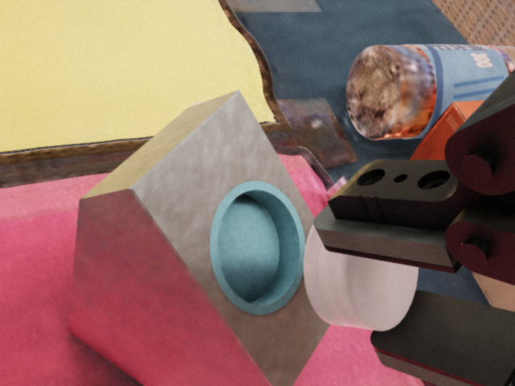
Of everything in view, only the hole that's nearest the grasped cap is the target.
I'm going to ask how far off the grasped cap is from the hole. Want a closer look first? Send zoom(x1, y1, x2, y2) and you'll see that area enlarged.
zoom(180, 130, 430, 380)
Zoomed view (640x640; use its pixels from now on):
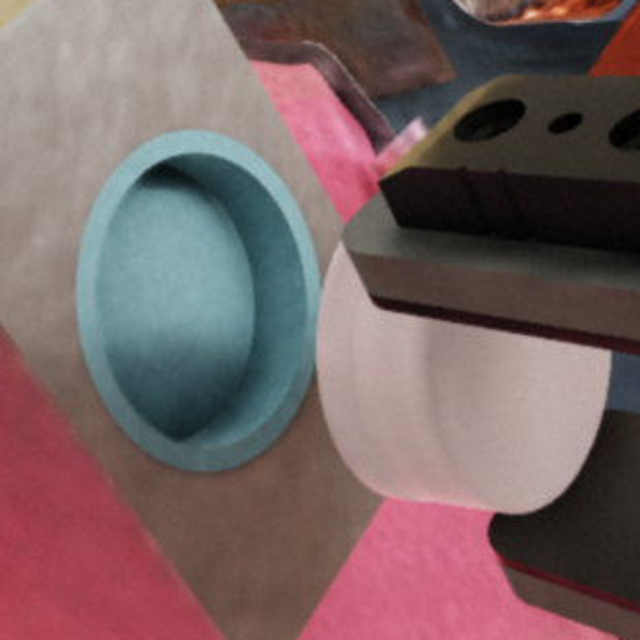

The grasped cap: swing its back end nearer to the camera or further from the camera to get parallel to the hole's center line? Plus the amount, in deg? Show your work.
Leading end at (411, 339)
10 mm back along its center line: (494, 345)
If it were straight, that would be at (490, 336)
The difference has a component of 3.9 px further from the camera
At about 5.9 px/mm, that's 3.9 / 5.9 = 0.7 mm
Its back end leans asin(0.7 / 10) = 4° that way, so its leading end points nearer to the camera
=> Nearer, 4°

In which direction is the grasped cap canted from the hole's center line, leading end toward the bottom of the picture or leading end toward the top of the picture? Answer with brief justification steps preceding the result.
Leading end at (411, 339)
10 mm back along its center line: (494, 345)
If it were straight, that would be at (490, 336)
The difference has a component of 9.5 px toward the bottom of the picture
At about 10.1 px/mm, that's 9.5 / 10.1 = 0.9 mm
Its back end leans asin(0.9 / 10) = 5° that way, so its leading end points toward the top of the picture
=> Up

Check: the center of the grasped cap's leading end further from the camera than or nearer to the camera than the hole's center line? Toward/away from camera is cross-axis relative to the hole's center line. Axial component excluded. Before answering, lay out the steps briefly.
Leading end at (411, 339), hole at (208, 298)
Gap along the axis ≈ 26.6 mm
Pushed straight in, it lands at (230, 347)
Its miss has a component of 19.0 px further from the camera
Scale that way ≈ 6.13 px/mm
Offset = 19.0 / 6.13 = 3.1 mm
=> Further

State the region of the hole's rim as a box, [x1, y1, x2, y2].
[95, 153, 307, 447]

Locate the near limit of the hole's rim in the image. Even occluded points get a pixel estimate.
(95, 303)

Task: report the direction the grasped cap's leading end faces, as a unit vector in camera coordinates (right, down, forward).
[-0.74, 0.02, 0.67]
